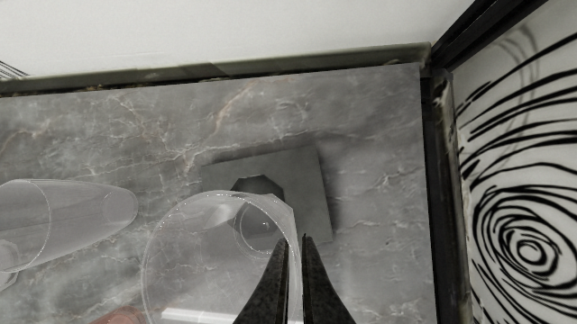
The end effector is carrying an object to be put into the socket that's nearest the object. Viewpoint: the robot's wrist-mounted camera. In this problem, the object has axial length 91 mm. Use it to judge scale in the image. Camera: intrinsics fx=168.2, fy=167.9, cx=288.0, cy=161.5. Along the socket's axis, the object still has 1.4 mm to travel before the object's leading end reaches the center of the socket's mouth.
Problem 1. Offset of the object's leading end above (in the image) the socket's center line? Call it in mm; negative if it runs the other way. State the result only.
-19

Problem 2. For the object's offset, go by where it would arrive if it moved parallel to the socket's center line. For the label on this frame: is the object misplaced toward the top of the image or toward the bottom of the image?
Bottom

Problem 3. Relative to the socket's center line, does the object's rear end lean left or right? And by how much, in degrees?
0°

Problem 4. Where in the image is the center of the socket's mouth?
(255, 206)

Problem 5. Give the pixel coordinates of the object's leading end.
(264, 225)

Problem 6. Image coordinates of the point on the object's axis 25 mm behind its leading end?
(257, 233)

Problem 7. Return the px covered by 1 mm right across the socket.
0.9

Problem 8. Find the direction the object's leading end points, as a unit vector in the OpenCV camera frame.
[0.12, 0.10, 0.99]

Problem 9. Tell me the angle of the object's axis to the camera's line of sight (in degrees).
21

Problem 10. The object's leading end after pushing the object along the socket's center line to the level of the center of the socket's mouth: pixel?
(265, 225)

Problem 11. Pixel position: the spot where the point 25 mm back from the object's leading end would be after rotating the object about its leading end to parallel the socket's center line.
(257, 233)
